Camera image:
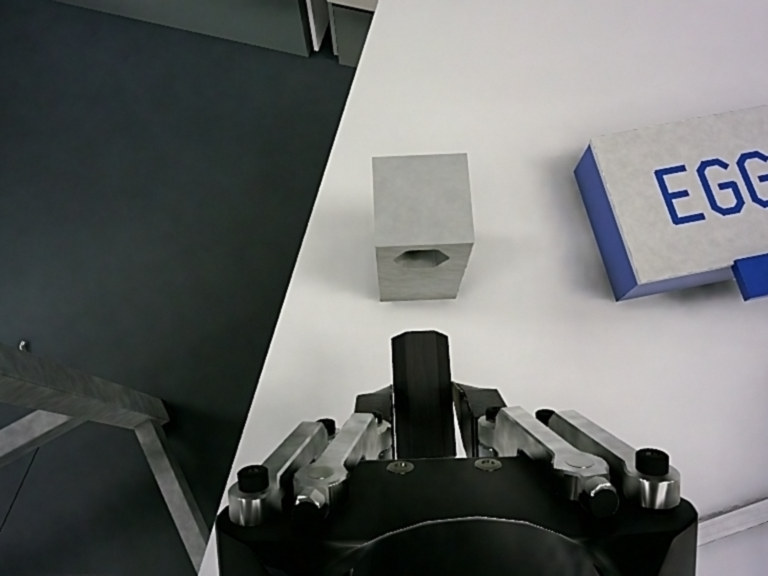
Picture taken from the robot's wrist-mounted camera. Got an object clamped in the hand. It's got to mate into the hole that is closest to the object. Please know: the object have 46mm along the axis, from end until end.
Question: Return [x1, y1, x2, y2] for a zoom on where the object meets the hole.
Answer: [330, 190, 640, 500]
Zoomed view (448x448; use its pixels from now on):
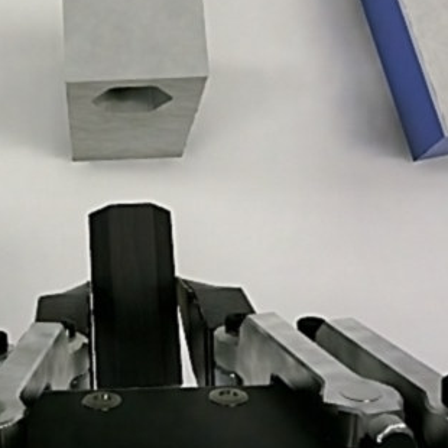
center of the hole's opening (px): (131, 100)
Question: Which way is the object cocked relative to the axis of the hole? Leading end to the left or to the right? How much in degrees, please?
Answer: 0°
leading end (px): (129, 210)
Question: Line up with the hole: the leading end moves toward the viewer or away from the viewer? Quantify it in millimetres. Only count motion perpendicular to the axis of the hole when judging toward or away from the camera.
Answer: 9 mm away
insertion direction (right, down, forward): [-0.04, -0.95, 0.30]
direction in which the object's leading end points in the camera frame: [-0.04, -0.96, 0.29]
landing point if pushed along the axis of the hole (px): (122, 89)
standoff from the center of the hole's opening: 35 mm
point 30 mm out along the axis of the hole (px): (137, 200)
